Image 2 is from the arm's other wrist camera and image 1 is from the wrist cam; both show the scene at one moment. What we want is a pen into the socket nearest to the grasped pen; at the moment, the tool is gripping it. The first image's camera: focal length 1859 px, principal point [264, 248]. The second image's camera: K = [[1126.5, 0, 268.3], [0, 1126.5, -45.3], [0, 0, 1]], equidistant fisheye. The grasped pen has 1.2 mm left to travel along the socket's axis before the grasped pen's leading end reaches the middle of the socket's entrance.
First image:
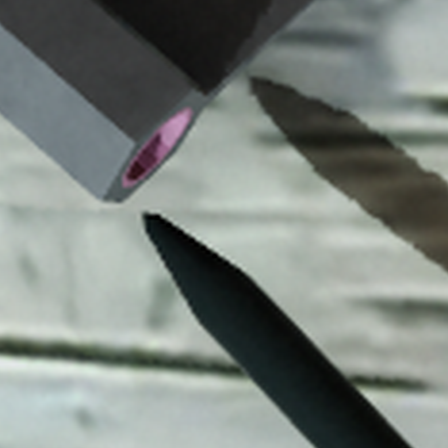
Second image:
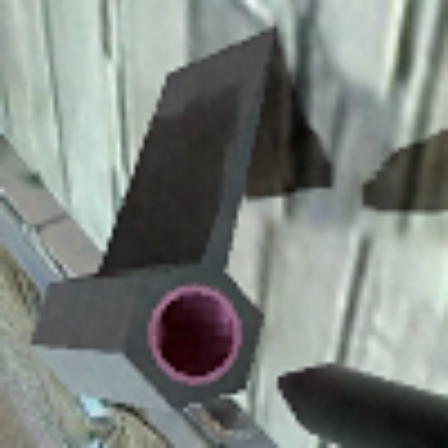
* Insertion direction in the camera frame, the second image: [-0.48, 0.29, 0.83]
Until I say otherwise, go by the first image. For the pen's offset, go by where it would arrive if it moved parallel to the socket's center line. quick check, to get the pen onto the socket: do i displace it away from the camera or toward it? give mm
toward the camera, 9.0 mm
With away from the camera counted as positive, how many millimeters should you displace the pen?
-9.0 mm
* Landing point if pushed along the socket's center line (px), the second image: [274, 380]
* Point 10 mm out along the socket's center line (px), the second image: [238, 334]
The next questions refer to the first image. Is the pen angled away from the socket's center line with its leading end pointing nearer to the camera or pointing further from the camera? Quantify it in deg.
10° further
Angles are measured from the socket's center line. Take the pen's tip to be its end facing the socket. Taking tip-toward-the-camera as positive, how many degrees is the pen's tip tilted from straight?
-10 degrees
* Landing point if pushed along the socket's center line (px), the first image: [132, 203]
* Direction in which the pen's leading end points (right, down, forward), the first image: [-0.66, -0.69, 0.31]
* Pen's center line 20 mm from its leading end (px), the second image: [353, 410]
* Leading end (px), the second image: [280, 381]
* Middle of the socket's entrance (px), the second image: [195, 334]
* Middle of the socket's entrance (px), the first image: [157, 147]
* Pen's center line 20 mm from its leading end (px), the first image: [261, 338]
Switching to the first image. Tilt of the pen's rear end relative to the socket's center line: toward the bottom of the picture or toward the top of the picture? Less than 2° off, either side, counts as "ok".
Down
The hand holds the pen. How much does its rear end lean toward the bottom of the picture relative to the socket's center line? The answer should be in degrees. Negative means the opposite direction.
5
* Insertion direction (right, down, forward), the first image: [-0.74, -0.65, 0.14]
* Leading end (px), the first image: [140, 210]
